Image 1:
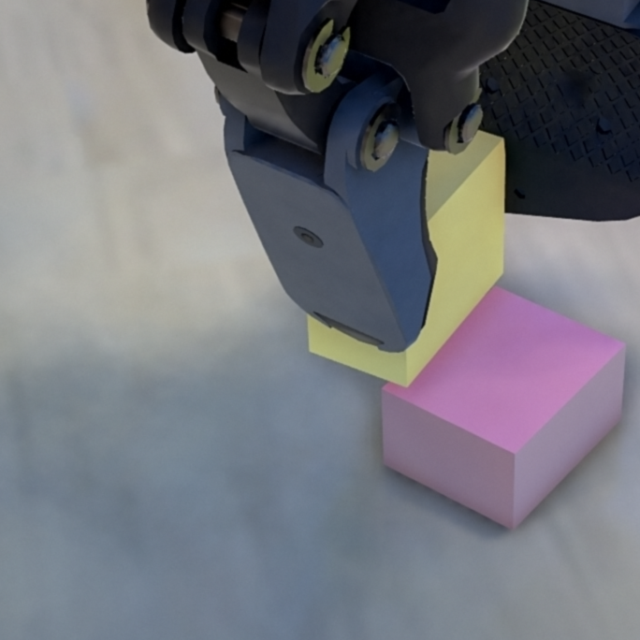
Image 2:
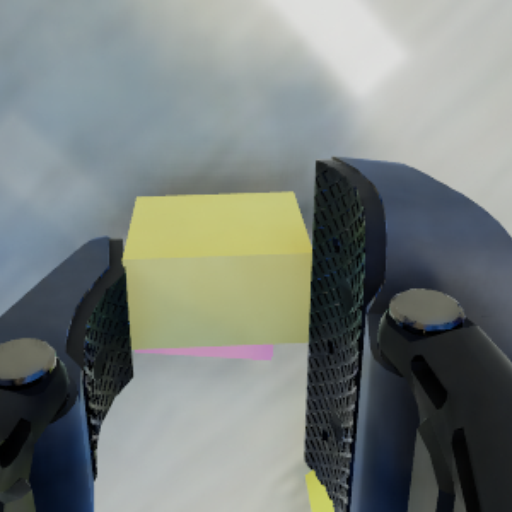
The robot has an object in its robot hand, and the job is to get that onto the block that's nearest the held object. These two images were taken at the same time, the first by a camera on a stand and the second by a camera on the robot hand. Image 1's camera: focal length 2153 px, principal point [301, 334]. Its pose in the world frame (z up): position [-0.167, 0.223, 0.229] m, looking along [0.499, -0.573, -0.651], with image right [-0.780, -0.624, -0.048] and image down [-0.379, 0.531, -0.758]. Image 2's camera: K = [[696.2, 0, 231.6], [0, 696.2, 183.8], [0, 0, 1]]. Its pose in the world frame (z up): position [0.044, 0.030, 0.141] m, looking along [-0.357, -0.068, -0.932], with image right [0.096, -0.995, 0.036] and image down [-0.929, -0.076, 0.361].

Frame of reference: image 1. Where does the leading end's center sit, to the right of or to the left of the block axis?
left
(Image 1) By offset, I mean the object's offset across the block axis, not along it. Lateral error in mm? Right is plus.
-14.5 mm
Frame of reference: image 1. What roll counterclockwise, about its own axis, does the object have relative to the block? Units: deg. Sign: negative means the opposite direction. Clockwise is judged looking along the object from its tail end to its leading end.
7
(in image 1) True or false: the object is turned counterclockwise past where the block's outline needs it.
True
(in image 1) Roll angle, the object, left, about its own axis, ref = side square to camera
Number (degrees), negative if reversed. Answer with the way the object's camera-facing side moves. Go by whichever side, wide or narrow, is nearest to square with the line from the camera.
30
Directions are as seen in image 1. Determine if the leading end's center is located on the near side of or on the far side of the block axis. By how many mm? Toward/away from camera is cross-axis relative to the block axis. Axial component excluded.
10.6 mm to the far side
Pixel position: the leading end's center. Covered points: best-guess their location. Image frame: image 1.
[408, 311]
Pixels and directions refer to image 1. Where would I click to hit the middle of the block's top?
[504, 365]
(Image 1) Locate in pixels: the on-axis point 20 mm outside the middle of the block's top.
[506, 261]
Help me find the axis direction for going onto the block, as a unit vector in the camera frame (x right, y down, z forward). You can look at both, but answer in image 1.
[0.05, 0.76, 0.65]
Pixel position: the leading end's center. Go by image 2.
[216, 233]
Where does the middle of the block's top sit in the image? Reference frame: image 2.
[208, 308]
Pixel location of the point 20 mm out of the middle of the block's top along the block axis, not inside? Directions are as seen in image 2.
[208, 366]
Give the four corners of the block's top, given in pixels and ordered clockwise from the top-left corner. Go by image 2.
[139, 251], [285, 262], [272, 360], [134, 352]
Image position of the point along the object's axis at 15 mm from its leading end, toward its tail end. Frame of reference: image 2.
[218, 270]
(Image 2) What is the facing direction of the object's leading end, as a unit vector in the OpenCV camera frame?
[-0.03, -0.36, 0.93]
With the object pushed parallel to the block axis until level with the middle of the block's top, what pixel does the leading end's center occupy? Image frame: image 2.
[216, 230]
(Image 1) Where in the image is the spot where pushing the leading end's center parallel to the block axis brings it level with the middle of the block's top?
[408, 320]
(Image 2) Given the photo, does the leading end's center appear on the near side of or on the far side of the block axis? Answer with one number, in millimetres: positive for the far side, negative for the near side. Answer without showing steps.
-17.9
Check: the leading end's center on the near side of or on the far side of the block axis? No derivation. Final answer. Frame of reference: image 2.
near side
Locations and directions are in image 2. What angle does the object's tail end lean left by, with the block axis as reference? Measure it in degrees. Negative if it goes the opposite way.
0
